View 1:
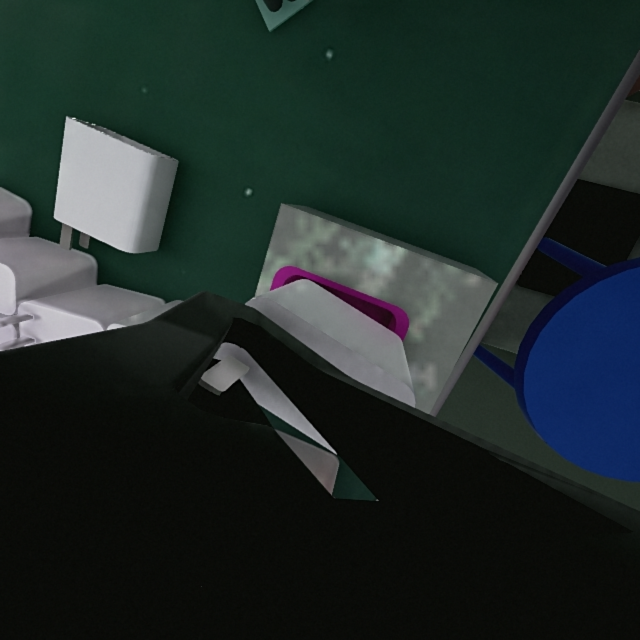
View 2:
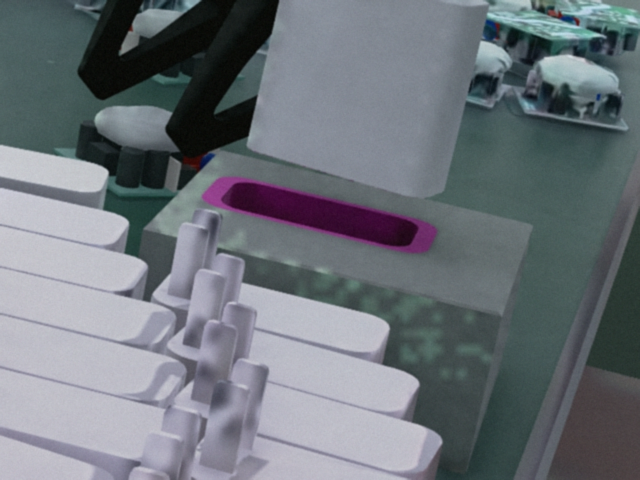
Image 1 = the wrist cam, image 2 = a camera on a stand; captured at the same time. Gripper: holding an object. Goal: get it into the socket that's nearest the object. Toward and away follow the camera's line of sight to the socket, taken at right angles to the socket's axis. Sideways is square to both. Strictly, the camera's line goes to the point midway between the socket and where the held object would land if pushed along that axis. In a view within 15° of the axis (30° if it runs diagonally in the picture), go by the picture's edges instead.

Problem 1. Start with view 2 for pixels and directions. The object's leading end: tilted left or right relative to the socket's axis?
left
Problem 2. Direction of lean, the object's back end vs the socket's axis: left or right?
right
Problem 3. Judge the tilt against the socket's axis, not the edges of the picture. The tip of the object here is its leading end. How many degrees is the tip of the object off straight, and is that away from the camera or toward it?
5°, toward the camera
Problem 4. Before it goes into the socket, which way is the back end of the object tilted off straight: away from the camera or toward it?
The back end is tilted 5° away from the camera.
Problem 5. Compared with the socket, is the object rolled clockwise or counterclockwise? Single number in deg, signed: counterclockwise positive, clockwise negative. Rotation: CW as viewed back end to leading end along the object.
-11
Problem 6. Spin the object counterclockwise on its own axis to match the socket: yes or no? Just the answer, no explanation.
yes
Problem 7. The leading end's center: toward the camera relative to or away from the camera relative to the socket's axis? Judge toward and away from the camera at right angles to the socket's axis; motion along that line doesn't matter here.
toward
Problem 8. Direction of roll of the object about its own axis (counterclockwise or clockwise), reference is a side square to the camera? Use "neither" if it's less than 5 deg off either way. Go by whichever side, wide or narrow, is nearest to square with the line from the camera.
clockwise
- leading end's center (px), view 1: (335, 335)
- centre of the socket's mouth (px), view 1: (332, 321)
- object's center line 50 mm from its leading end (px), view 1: (312, 382)
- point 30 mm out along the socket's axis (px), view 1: (317, 345)
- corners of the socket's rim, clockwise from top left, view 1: (287, 270), (401, 314), (376, 371), (269, 327)
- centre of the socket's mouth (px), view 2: (320, 213)
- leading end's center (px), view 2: (345, 169)
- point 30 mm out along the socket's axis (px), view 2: (342, 105)
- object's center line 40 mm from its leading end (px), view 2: (380, 21)
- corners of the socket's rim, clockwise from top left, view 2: (238, 178), (422, 223), (407, 250), (215, 204)
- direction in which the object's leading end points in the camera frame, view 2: [-0.22, 0.95, 0.21]
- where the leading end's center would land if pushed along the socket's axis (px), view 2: (335, 217)
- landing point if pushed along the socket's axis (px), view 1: (341, 325)
